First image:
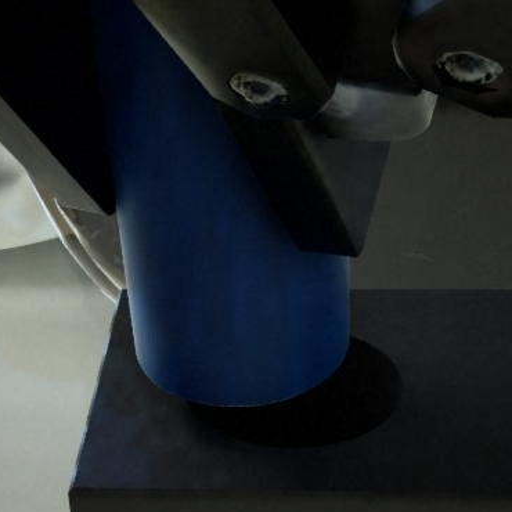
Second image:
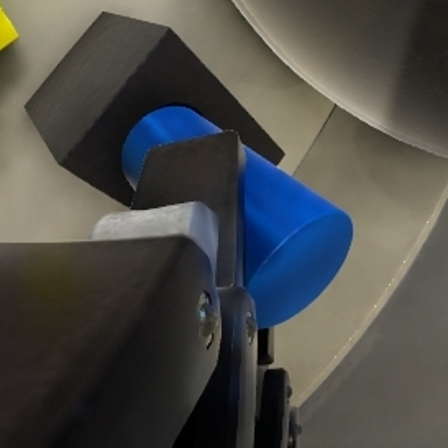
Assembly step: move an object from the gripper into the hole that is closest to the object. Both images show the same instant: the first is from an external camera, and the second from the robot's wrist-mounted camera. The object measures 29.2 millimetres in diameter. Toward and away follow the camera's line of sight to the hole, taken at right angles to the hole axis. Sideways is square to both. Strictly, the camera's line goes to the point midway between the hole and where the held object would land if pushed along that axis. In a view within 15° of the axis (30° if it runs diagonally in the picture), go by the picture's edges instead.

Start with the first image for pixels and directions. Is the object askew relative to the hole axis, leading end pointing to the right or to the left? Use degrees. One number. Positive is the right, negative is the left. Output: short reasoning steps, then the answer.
Leading end at (241, 342)
20 mm back along its center line: (233, 213)
If it were straight, that would be at (239, 207)
The difference has a component of 5.5 px to the left
At about 7.9 px/mm, that's 5.5 / 7.9 = 0.7 mm
Its tail end leans asin(0.7 / 20) = 2° that way, so its leading end points to the right
=> 2
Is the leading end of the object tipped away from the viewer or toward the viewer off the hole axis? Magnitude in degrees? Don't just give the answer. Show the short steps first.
If it were straight, the object would be seen about 59° from end-on
It's seen about 55° from end-on
Its tail end leans 59 - 55 = 4° toward the viewer, so its leading end points away from the viewer
=> away, 4 degrees
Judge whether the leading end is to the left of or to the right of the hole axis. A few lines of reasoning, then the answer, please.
Leading end at (241, 342), hole at (292, 382)
Gap along the axis ≈ 7.8 mm
Pushed straight in, it lands at (242, 389)
Its miss has a component of 49.7 px to the left
Scale that way ≈ 7.12 px/mm
Offset = 49.7 / 7.12 = 7.0 mm
=> left
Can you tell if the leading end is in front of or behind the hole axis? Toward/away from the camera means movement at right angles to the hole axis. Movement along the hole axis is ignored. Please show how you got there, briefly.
The first image: leading end at (241, 342), hole at (292, 382)
The second image: leading end at (166, 151), hole at (170, 147)
Let g be the gap along the axis, d the offset away from the first image's camera, and s the offset to the right in the first image
s ≈ -7.0 mm
In the first image it looks 5.5 mm out along the axis: 0.83 g + 0.55 d + 0.01 s = 5.5
In the second image it looks 1.6 mm across the axis (down is positive): -1.0 d + 0.01 s = 1.6
Solving: g = 7.8 mm, d = -1.7 mm
=> in front
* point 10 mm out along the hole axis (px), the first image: (293, 321)
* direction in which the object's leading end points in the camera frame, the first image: [0.07, 0.78, 0.62]
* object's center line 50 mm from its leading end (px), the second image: (272, 249)
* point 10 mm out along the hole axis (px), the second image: (187, 159)
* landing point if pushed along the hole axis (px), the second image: (153, 141)
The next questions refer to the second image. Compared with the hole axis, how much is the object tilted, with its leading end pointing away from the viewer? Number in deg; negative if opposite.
2
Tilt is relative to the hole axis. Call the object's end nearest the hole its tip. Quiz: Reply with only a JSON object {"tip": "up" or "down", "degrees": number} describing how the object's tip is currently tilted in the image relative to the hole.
{"tip": "up", "degrees": 4}
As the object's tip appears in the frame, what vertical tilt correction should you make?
Tip tilted down
